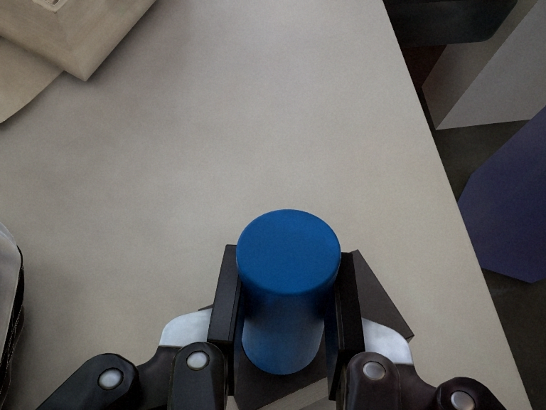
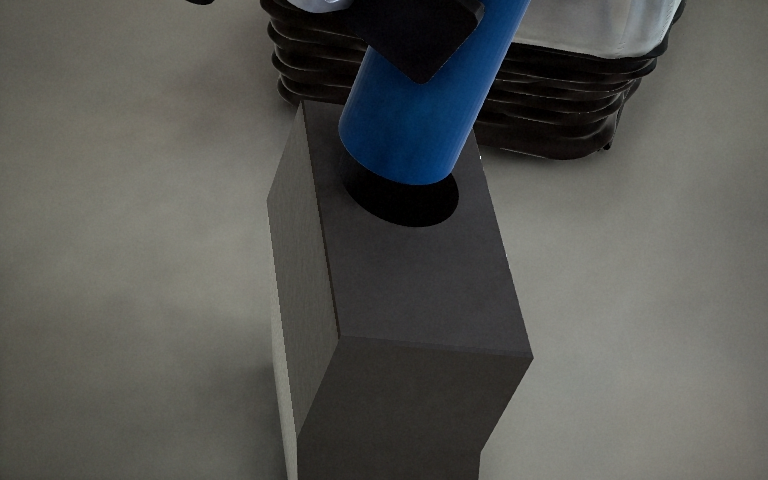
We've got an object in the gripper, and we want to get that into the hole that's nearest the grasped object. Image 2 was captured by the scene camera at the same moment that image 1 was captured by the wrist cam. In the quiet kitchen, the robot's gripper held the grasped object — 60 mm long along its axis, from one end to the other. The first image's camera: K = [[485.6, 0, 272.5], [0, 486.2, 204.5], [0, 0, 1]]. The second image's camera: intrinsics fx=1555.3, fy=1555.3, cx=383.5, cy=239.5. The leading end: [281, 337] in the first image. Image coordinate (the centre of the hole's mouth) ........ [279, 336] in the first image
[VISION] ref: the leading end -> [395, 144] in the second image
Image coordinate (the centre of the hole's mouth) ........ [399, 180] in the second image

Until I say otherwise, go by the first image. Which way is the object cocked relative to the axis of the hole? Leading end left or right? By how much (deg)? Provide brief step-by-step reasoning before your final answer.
Leading end at [281, 337]
50 mm back along its center line: [287, 267]
If it were straight, that would be at [299, 269]
The difference has a component of 12.7 px left
At about 3.42 px/mm, that's 12.7 / 3.42 = 3.7 mm
Its rear end leans asin(3.7 / 50) = 4° that way, so its leading end points right
So: right, 4 degrees
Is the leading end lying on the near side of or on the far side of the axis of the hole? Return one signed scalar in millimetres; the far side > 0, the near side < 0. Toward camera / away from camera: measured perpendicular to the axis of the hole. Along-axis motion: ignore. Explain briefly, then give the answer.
The first image: leading end at [281, 337], hole at [279, 336]
The second image: leading end at [395, 144], hole at [399, 180]
Let g be the gap along the axis, d the offset away from the first image's camera, and s the offset to the right in the first image
s ≈ 0.7 mm
In the first image it looks 0.0 mm out along the axis: 0.4 g + 0.92 d = 0.0
In the second image it looks 7.3 mm out along the axis: 0.77 g - 0.18 d - 0.61 s = 7.3
Solving: g = 9.1 mm, d = -4.0 mm
So: -4.0
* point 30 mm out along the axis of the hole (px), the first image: [288, 302]
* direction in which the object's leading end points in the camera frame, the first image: [-0.02, 0.62, 0.78]
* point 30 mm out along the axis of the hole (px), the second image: [439, 84]
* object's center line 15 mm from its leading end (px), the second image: [417, 94]
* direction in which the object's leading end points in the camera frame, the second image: [-0.32, 0.72, 0.61]
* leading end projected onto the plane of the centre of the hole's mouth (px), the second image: [384, 172]
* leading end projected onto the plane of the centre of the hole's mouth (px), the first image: [278, 346]
